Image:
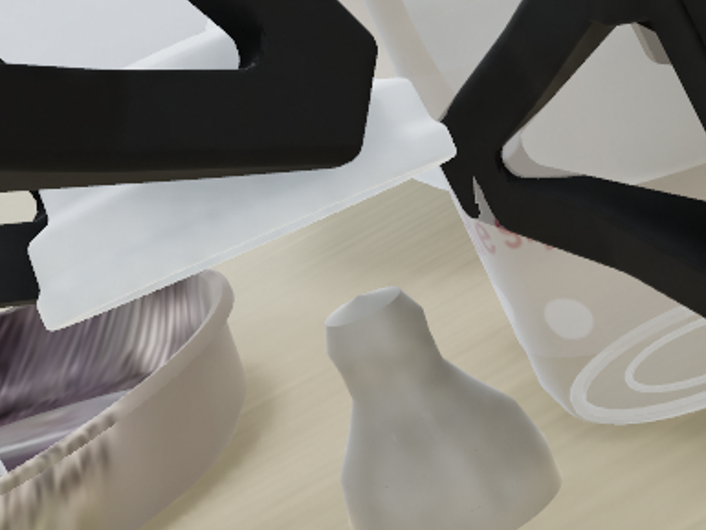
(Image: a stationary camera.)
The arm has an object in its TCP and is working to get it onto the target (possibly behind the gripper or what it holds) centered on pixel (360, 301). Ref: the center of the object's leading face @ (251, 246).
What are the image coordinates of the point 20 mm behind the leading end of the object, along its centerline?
(183, 89)

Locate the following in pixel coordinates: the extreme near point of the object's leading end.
(247, 243)

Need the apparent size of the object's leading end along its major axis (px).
446 px

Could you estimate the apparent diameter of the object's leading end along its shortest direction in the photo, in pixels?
7 px

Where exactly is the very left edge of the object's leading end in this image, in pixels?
(49, 333)

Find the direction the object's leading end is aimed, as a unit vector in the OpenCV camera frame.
[0.40, 0.92, -0.01]

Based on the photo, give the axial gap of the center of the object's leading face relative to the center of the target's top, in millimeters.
11.3 mm

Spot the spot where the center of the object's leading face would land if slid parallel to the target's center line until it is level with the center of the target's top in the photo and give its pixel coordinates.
(292, 330)

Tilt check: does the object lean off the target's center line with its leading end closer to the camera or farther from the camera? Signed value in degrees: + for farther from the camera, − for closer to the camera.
-13

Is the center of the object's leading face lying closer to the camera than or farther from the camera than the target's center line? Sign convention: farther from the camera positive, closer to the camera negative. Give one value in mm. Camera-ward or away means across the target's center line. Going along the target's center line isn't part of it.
1.3

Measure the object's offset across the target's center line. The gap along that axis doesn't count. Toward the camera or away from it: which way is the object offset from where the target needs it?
Away

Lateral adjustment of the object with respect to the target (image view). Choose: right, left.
Right

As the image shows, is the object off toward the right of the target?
No

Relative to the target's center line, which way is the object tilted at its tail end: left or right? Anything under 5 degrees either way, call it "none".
none

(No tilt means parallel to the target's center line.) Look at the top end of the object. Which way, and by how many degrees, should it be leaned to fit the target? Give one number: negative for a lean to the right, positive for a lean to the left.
+2°

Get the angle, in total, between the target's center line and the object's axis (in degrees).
14 degrees
